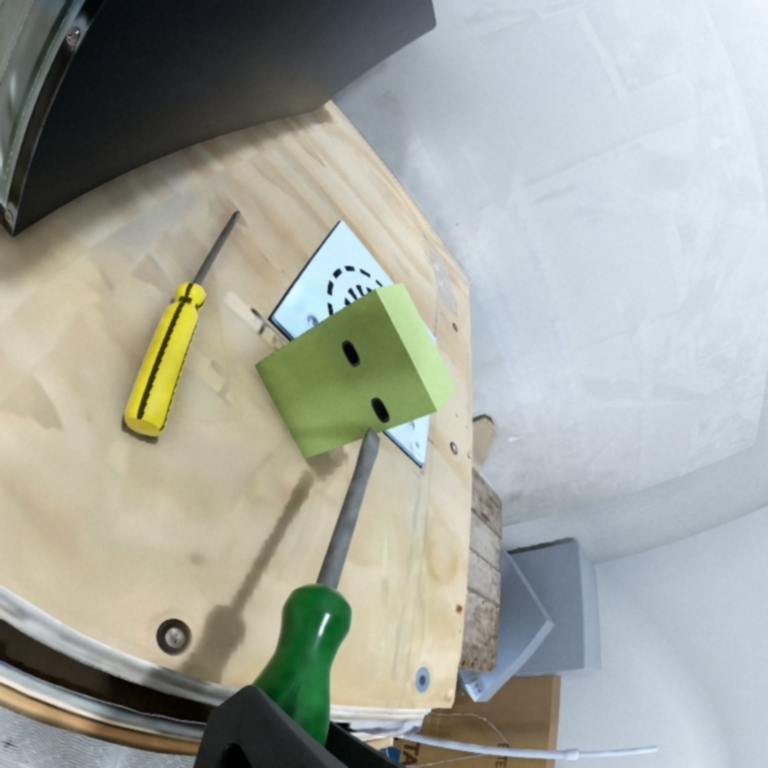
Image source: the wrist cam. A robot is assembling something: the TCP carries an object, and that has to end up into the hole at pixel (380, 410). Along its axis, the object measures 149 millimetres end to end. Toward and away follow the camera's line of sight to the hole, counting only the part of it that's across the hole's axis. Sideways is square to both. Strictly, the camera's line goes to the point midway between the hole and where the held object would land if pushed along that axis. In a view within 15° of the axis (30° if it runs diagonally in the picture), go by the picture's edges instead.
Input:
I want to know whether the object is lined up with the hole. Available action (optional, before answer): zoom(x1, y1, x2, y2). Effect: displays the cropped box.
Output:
zoom(310, 380, 410, 480)
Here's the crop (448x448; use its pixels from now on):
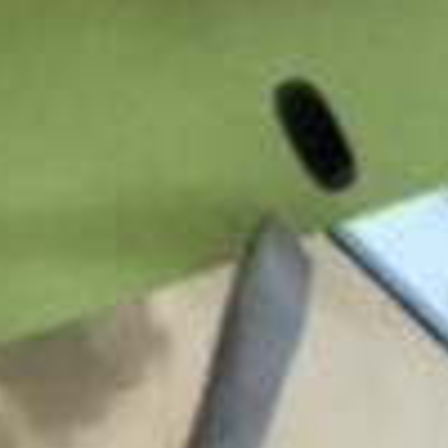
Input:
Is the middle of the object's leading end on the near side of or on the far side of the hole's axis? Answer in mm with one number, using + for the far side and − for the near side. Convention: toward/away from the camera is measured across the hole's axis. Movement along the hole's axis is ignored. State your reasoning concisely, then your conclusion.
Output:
Leading end at [289, 236], hole at [315, 135]
Gap along the axis ≈ 2.3 mm
Pushed straight in, it lands at [300, 226]
Its miss has a component of 72.9 px to the far side
Scale that way ≈ 8.73 px/mm
Offset = 72.9 / 8.73 = 8.4 mm
Answer: 8.4
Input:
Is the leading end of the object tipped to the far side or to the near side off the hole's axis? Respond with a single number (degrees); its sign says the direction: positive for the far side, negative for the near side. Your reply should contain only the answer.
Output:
4
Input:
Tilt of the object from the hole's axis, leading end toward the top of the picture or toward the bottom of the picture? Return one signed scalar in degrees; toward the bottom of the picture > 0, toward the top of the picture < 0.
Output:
-17
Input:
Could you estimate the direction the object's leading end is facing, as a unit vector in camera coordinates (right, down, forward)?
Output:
[0.16, -0.47, 0.87]
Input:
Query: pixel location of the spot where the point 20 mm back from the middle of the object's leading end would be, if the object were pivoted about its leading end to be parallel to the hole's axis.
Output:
[186, 334]
